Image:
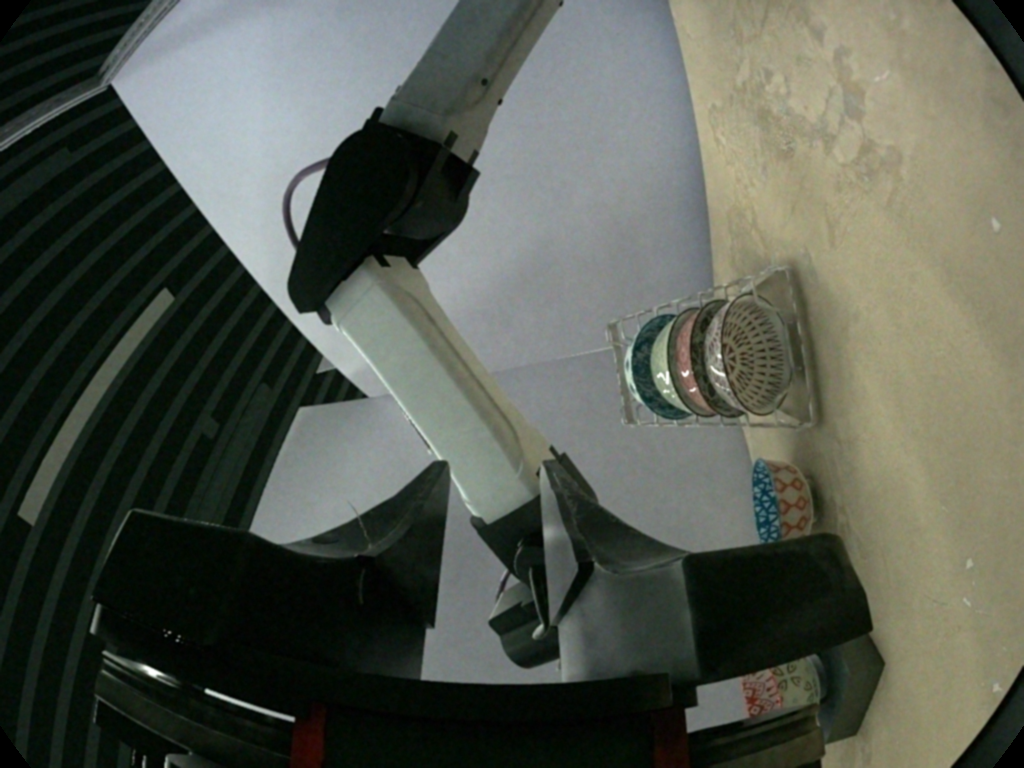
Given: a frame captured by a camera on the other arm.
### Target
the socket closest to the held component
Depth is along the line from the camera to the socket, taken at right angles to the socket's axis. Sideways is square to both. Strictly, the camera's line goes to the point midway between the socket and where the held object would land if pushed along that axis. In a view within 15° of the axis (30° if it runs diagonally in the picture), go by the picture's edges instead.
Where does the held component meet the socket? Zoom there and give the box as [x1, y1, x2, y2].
[740, 580, 870, 710]
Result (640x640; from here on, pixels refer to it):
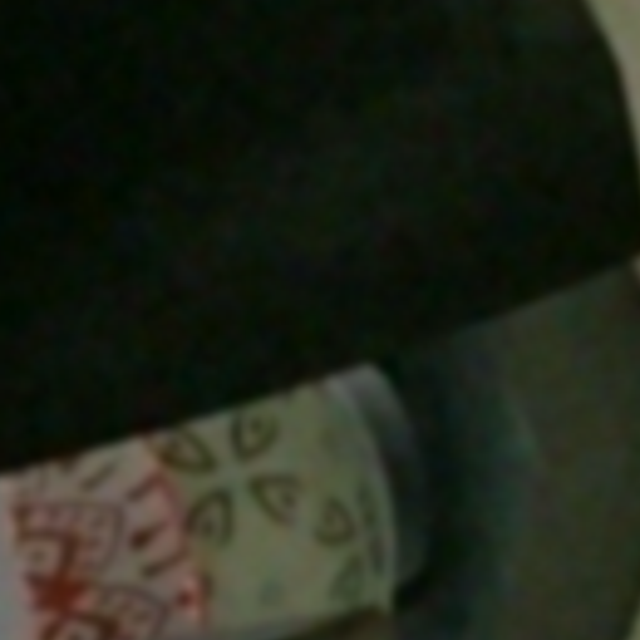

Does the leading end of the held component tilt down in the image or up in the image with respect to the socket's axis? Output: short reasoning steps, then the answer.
Leading end at (375, 467)
50 mm back along its center line: (137, 567)
If it were straight, that would be at (126, 526)
The difference has a component of 43.2 px down in the image
At about 5.03 px/mm, that's 43.2 / 5.03 = 8.6 mm
Its back end leans asin(8.6 / 50) = 10° that way, so its leading end points up in the image
Answer: up

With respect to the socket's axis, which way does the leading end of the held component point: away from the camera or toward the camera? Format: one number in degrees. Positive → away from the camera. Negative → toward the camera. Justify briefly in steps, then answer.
If it were straight, the held component would be seen about 73° from end-on
It's seen about 68° from end-on
Its back end leans 73 - 68 = 5° toward the camera, so its leading end points away from the camera
Answer: +5
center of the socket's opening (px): (390, 467)
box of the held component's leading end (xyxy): [321, 352, 433, 579]
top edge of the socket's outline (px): (372, 321)
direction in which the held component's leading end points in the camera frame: [0.96, -0.25, -0.13]
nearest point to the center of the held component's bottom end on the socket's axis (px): (367, 473)
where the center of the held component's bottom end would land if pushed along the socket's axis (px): (397, 461)
